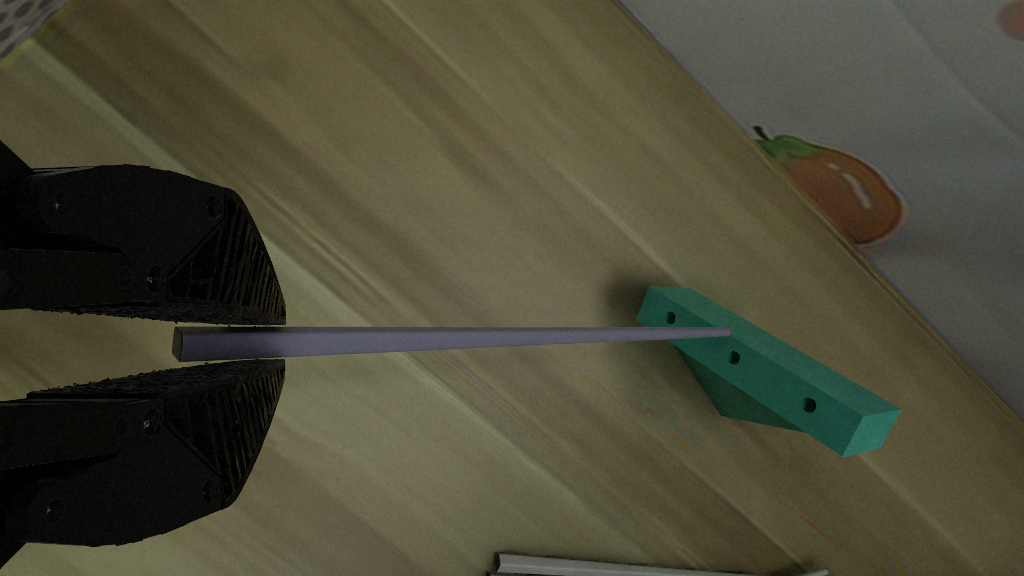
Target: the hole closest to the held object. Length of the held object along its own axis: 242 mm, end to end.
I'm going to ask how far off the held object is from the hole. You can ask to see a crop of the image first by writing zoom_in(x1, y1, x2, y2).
zoom_in(690, 270, 790, 370)
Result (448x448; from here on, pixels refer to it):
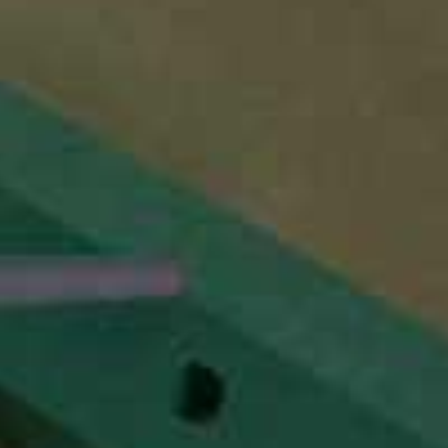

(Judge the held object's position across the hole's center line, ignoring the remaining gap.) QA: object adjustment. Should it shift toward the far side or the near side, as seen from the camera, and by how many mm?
Far side, 7 mm

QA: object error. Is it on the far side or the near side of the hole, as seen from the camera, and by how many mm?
Near side, 7 mm

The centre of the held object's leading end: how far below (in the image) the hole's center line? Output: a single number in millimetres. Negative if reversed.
-12

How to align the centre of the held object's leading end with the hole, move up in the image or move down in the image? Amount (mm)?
12 mm down
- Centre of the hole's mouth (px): [196, 393]
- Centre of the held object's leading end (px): [174, 277]
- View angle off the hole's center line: 33°
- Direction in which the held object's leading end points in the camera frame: [0.76, 0.03, 0.64]
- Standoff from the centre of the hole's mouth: 13 mm
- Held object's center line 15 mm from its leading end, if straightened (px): [88, 278]
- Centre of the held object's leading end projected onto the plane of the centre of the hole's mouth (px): [242, 275]
